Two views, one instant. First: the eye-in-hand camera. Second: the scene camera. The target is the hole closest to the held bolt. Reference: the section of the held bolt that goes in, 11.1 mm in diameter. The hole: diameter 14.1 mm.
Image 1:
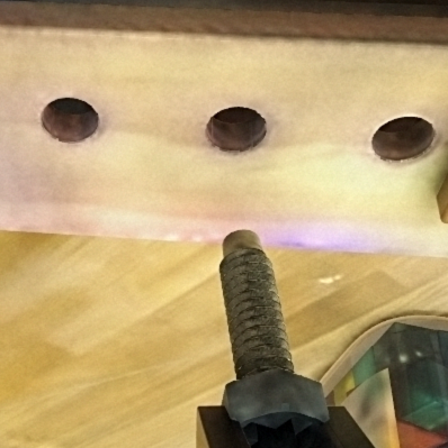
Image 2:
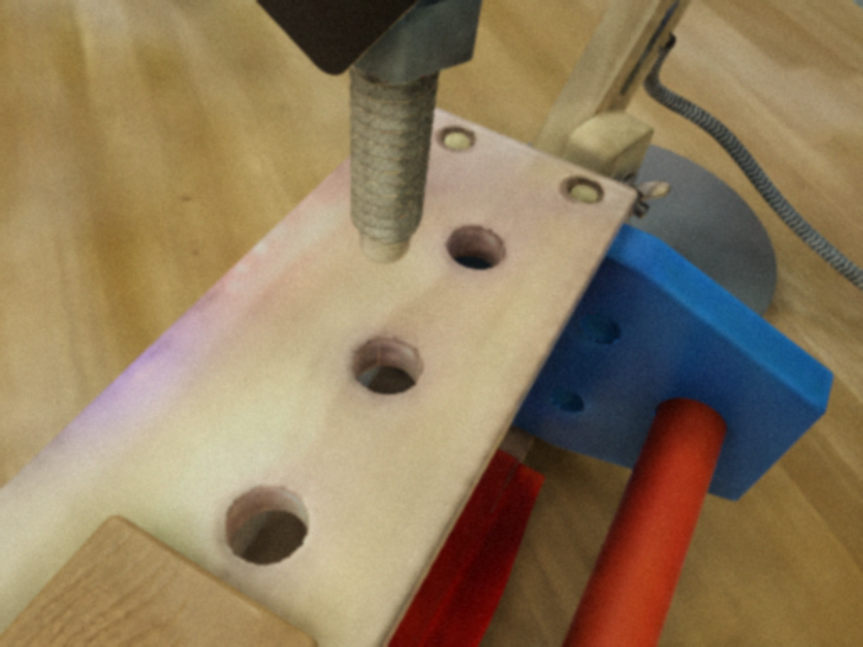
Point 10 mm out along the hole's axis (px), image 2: (390, 335)
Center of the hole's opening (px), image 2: (387, 364)
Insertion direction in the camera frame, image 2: [-0.09, 0.62, 0.78]
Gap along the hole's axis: 34 mm
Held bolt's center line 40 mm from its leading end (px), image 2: (396, 40)
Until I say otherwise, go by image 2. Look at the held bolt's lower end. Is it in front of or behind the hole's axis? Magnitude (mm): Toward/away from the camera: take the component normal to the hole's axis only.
0 mm
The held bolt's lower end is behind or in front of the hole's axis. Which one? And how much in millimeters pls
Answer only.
0 mm
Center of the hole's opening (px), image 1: (235, 130)
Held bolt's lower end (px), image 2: (384, 245)
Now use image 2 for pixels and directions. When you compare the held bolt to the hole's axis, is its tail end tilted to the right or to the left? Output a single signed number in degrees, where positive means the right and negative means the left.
0
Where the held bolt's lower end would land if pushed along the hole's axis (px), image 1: (237, 136)
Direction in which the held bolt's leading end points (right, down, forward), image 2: [-0.09, 0.53, 0.84]
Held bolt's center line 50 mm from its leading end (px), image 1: (275, 434)
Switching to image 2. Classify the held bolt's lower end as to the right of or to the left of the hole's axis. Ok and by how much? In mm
Left, 2 mm
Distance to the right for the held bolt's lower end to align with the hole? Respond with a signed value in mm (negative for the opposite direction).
2
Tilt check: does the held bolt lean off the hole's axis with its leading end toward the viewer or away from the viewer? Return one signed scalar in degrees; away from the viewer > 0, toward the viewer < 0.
6
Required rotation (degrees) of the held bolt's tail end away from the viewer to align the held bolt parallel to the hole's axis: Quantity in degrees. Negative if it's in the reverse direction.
6
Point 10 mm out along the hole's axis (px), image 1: (236, 158)
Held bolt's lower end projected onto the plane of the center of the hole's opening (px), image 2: (377, 362)
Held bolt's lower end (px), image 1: (240, 241)
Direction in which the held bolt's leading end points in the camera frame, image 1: [0.01, -0.78, 0.63]
